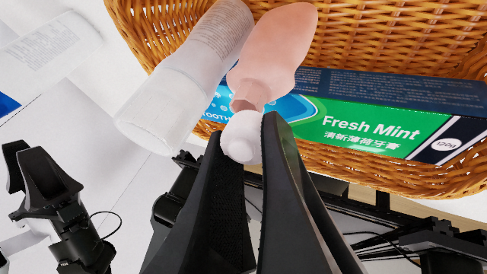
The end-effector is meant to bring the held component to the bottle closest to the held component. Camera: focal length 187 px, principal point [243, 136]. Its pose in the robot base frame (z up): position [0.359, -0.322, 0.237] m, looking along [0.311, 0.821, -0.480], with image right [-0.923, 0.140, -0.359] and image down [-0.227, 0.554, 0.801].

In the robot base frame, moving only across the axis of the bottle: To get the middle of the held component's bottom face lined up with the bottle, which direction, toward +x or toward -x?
+x
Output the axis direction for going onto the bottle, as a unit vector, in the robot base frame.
[0.00, 0.00, -1.00]
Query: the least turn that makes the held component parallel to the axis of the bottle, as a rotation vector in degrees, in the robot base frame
[-19, 7, 0]
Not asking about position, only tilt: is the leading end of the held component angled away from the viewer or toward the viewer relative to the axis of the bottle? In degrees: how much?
20° away
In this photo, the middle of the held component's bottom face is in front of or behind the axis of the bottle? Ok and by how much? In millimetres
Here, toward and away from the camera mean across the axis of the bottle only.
6 mm in front
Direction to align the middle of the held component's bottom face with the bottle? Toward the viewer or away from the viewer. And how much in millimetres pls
6 mm away
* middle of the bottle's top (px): [244, 109]
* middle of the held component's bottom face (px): [251, 129]
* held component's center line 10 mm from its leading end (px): [246, 141]
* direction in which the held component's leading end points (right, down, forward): [0.27, -0.60, 0.75]
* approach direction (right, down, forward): [0.36, -0.80, 0.48]
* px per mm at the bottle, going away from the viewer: 1.0
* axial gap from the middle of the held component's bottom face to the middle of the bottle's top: 15 mm
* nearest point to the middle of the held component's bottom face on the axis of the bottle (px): [235, 128]
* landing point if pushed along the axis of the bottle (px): [260, 109]
